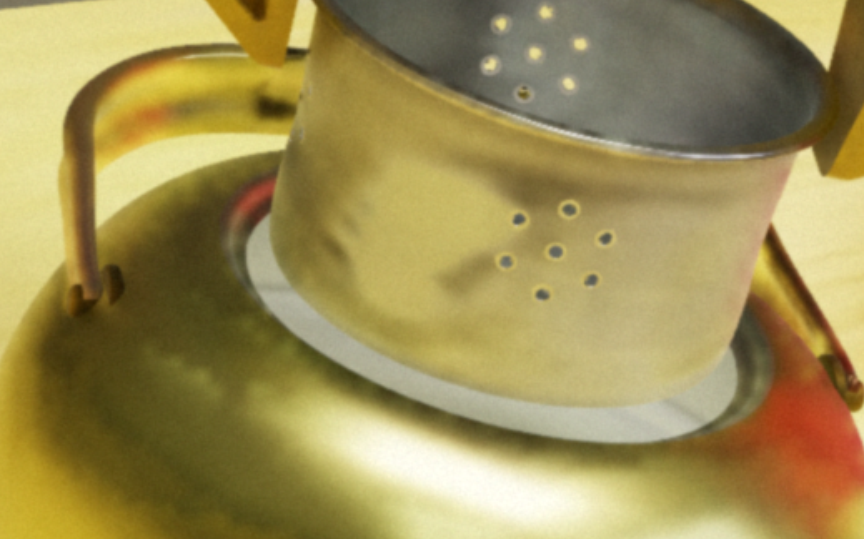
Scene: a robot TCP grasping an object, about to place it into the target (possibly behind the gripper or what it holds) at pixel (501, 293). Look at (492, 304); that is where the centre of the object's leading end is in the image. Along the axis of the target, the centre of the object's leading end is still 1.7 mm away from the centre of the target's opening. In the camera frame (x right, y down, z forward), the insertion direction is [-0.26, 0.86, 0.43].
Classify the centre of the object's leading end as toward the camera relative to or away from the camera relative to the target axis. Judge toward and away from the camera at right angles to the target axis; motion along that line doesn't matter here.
Toward
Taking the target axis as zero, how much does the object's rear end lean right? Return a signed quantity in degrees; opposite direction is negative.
0
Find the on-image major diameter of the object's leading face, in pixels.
440
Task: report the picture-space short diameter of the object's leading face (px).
188
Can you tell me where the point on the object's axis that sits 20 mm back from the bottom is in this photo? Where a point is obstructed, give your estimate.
(529, 175)
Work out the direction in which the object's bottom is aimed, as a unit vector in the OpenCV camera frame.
[-0.26, 0.86, 0.43]
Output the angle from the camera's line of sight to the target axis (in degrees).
65
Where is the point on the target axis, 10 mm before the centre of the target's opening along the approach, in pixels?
(520, 230)
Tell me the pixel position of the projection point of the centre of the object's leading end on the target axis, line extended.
(505, 282)
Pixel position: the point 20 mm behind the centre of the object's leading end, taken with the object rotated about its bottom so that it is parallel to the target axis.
(530, 176)
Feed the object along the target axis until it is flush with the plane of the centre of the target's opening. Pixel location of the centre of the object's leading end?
(489, 314)
